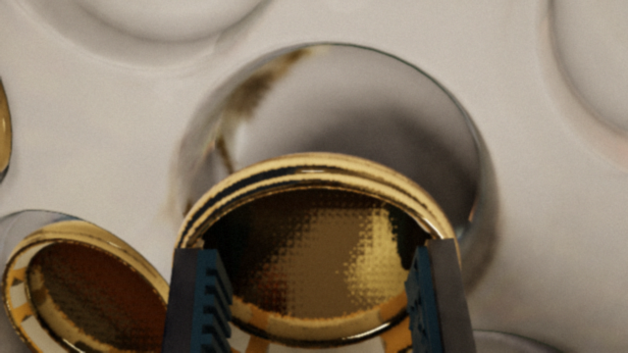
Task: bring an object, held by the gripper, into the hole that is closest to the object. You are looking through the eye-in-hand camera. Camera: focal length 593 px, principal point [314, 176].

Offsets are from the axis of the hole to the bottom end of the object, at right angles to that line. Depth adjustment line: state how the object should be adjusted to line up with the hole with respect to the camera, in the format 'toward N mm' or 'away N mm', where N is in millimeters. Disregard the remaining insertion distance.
toward 8 mm
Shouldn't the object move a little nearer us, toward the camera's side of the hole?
Yes
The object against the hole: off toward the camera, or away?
away
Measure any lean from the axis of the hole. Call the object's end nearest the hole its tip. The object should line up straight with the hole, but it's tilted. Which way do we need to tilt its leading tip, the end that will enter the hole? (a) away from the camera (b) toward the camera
a
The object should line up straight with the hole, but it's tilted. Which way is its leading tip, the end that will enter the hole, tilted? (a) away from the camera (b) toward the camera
b
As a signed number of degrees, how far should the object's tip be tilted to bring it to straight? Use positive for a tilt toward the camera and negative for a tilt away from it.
-5.4°
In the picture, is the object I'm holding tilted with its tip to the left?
Yes
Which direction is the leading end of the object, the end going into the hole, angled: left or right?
left
